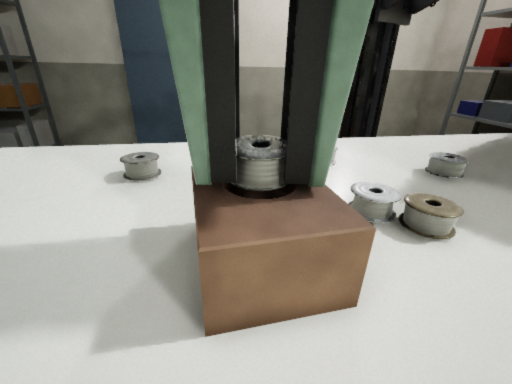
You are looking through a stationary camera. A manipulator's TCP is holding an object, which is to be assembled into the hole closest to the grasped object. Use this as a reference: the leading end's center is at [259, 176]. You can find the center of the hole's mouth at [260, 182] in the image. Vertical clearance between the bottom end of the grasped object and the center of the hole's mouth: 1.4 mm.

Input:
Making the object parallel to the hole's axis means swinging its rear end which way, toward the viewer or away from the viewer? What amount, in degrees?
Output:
5° away
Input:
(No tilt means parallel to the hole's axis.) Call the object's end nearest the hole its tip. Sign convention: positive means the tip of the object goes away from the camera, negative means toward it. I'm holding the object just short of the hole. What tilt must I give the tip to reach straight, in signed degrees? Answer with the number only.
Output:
-5
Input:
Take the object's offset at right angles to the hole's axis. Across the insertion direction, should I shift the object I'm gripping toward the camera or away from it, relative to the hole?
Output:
I should shift it toward the camera.
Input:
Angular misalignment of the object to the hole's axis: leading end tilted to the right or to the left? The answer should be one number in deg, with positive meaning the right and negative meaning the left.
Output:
0
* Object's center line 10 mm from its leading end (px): [260, 149]
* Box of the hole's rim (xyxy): [223, 169, 296, 198]
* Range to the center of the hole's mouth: 9.1 cm
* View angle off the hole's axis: 67°
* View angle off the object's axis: 63°
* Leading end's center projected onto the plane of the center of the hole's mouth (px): [259, 180]
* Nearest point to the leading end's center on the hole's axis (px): [260, 178]
